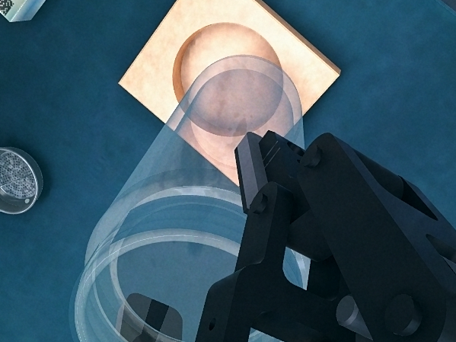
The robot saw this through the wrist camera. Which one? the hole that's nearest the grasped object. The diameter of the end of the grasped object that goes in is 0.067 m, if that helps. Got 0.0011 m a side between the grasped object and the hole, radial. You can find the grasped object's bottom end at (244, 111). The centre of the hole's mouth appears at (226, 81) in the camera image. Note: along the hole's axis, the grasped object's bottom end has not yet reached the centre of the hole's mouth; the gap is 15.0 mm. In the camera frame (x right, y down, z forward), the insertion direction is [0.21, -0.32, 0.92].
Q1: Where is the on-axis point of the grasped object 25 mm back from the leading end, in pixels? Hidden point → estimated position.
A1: (240, 124)
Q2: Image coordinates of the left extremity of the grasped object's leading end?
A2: (187, 110)
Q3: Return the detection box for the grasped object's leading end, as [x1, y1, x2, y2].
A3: [188, 54, 301, 163]
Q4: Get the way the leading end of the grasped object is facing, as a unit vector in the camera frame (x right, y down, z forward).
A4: [0.08, -0.40, 0.92]
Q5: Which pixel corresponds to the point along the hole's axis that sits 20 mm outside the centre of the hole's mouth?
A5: (218, 87)
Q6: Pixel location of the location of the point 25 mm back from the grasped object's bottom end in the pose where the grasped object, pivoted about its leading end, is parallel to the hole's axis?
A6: (234, 121)
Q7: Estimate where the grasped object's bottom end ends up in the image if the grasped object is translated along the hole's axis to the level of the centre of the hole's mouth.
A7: (249, 105)
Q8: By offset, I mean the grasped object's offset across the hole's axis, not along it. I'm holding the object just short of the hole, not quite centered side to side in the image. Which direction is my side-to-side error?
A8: Rightward.
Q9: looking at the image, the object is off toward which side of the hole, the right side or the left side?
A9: the right side
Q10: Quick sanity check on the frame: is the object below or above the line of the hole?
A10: Below
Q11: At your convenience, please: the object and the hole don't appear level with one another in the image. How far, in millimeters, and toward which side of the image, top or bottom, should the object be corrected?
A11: Toward the top, 14.3 mm
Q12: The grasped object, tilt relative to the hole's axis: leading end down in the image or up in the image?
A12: up
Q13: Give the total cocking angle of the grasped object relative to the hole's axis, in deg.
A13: 9
